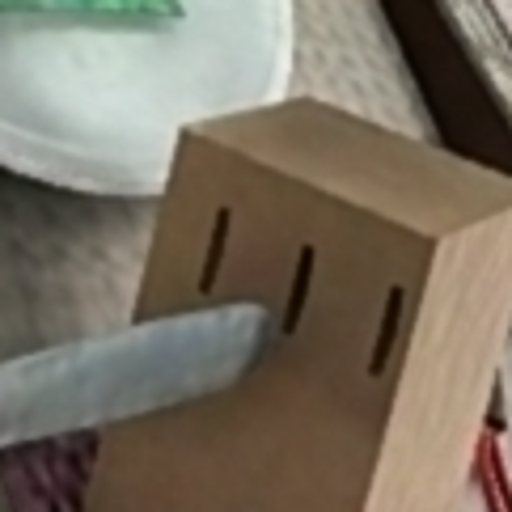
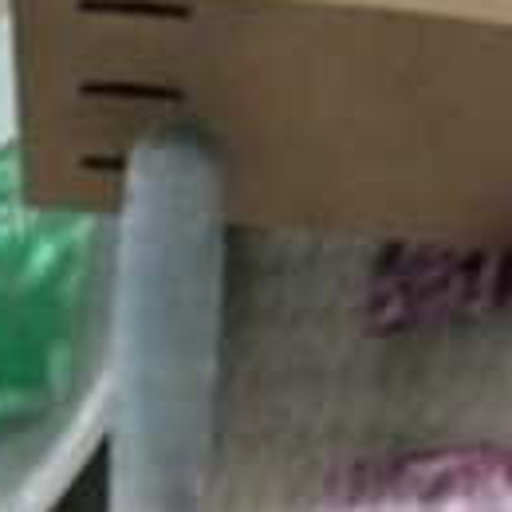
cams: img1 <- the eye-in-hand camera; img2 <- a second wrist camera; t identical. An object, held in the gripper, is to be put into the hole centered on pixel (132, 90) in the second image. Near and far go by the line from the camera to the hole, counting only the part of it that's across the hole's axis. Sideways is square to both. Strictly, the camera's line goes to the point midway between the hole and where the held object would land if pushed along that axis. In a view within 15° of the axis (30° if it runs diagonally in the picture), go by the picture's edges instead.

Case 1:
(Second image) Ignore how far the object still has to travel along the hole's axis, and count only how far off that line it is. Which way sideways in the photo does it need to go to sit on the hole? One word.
left
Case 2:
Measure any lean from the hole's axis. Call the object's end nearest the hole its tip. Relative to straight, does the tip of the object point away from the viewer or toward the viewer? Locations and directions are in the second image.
toward
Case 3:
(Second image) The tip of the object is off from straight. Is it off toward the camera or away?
toward
